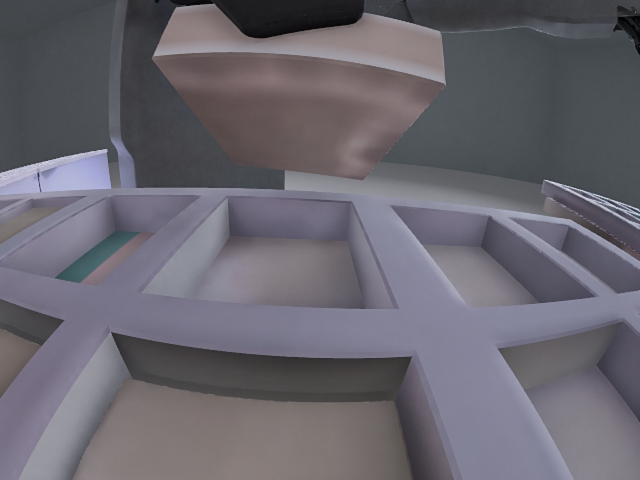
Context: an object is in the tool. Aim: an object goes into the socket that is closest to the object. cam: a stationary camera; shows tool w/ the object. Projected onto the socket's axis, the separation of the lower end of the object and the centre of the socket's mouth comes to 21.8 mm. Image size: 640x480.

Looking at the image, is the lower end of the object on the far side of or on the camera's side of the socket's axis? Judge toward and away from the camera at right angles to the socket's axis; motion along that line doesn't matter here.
camera's side
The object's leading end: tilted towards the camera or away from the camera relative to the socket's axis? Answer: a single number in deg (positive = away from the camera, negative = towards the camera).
-25
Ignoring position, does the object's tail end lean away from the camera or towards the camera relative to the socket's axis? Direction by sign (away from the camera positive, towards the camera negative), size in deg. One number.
25
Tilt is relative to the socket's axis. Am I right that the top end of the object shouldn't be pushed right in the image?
Yes
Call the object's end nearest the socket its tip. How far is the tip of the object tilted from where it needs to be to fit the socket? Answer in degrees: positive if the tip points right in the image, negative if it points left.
-6°
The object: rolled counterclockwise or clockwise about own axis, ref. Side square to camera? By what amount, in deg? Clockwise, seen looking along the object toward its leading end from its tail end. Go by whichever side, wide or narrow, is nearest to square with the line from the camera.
clockwise, 4°
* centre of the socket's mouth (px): x=279, y=231
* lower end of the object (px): x=296, y=138
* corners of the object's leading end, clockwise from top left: x=149, y=59, x=447, y=86, x=363, y=180, x=234, y=165
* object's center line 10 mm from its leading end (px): x=303, y=95
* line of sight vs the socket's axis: 68°
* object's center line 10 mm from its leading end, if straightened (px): x=299, y=88
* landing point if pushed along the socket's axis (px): x=293, y=240
